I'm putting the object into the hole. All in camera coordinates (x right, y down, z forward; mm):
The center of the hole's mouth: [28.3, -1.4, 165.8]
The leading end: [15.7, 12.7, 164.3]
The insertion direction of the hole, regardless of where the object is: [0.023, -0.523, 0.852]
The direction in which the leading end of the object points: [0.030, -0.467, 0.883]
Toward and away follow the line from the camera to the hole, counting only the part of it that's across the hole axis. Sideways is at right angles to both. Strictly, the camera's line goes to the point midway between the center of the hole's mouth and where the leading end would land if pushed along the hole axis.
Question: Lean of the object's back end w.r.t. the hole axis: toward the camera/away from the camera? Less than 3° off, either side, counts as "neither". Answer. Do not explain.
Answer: toward
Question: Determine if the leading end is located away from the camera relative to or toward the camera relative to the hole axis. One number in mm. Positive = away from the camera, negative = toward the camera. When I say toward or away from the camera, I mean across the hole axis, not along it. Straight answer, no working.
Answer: 9
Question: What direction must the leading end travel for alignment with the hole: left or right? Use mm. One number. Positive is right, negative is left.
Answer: 14
